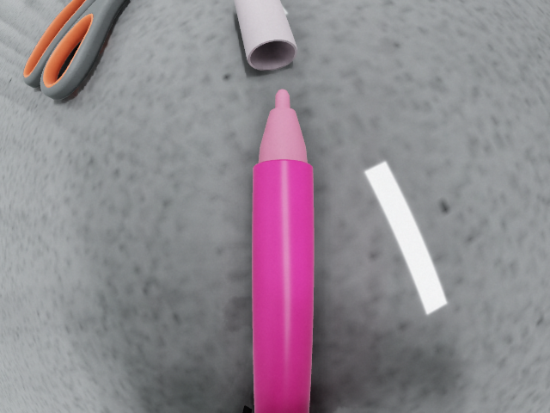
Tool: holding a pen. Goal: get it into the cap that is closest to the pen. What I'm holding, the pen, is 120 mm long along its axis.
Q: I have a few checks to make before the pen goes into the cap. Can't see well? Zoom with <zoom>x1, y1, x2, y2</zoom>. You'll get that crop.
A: <zoom>190, 10, 410, 230</zoom>
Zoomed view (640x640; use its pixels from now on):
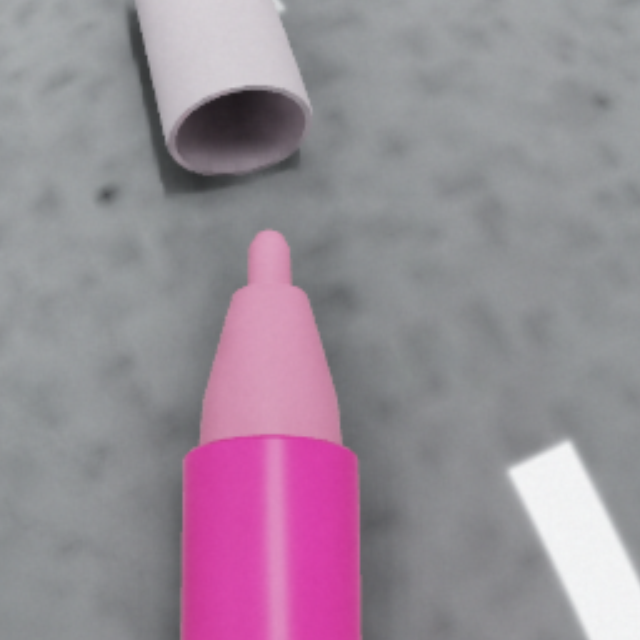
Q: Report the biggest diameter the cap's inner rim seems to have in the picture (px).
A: 133 px
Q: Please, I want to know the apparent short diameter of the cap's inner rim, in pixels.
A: 79 px
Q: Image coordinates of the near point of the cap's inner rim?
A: [229, 92]
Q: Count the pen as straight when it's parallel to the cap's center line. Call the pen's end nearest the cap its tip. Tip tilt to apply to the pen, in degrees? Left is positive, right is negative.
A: +12°
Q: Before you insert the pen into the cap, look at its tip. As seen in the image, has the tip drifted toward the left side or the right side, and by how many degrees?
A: The right side, 12 degrees
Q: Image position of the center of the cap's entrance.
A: [241, 133]
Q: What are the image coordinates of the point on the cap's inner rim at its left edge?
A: [176, 150]
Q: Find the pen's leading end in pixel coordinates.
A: [269, 236]
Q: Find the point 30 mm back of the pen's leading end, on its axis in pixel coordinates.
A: [271, 540]
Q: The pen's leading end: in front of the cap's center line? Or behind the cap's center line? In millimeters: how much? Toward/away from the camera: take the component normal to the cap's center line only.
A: In front, 1.9 mm
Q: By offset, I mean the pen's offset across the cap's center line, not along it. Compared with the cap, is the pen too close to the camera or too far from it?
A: Too close
